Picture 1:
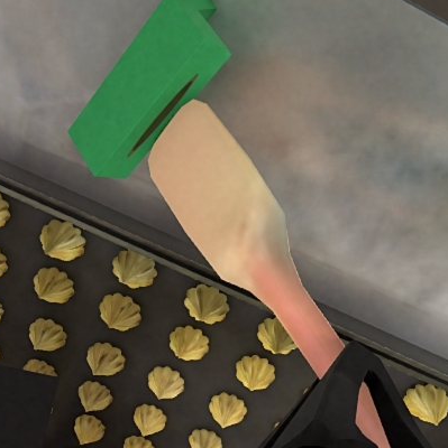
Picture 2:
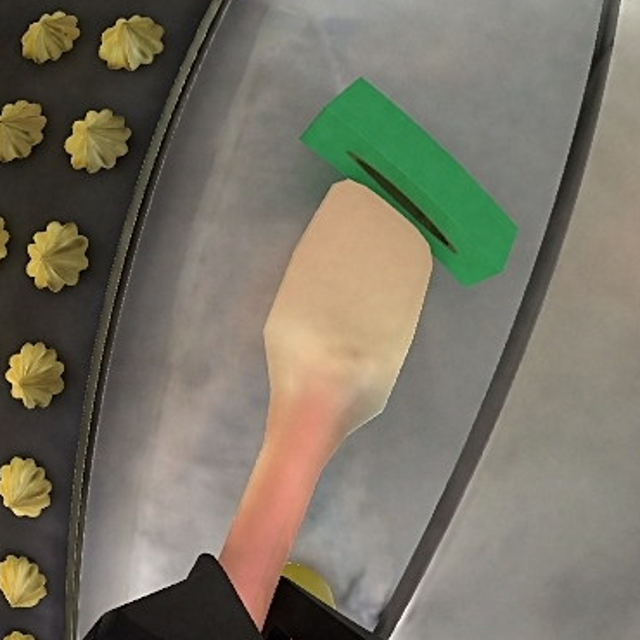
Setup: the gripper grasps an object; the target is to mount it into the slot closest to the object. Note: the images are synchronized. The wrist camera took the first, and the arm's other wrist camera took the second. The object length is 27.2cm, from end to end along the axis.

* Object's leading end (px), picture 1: [167, 126]
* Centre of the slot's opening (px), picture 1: [160, 117]
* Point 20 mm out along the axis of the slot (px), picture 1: [180, 146]
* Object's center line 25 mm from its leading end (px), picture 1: [189, 158]
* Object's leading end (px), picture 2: [392, 208]
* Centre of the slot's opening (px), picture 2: [404, 202]
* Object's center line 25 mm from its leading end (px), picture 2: [377, 245]
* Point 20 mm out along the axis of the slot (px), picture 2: [385, 230]
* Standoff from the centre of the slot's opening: 3.9 mm
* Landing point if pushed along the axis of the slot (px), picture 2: [395, 203]
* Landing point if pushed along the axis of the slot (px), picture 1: [163, 121]

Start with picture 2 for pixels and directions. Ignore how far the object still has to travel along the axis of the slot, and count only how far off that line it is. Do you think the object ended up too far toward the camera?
No

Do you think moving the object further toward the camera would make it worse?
No

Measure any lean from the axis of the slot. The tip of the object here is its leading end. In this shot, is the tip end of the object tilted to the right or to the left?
It's tilted to the left.

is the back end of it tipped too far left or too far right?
right

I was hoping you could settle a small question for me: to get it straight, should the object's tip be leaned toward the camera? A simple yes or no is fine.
Yes

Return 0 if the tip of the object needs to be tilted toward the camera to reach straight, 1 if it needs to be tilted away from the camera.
0
